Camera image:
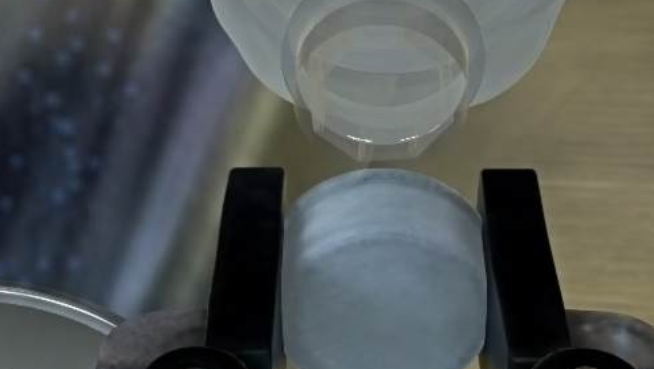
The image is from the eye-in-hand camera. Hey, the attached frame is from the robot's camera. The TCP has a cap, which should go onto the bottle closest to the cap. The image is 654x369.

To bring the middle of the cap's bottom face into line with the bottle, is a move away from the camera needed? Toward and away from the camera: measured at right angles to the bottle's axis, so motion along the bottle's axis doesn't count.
No
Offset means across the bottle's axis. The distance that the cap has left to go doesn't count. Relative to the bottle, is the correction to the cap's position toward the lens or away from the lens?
Toward the lens
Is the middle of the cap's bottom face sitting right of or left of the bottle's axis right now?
Right
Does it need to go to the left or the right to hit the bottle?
left
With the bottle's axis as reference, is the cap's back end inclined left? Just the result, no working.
No
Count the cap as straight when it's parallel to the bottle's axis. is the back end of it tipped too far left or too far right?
right
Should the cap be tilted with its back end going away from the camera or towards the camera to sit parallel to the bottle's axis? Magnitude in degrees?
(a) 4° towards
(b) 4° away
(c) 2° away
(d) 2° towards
b
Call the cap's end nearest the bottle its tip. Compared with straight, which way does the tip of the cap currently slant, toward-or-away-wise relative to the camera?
Away from the camera
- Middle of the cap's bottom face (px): (379, 263)
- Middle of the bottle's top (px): (380, 102)
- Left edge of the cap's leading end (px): (266, 261)
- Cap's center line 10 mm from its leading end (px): (381, 311)
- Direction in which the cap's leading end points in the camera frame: [0.04, -0.55, 0.84]
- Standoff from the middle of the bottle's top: 31 mm
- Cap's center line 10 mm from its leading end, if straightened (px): (377, 315)
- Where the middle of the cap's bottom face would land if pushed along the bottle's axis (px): (385, 127)
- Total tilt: 5°
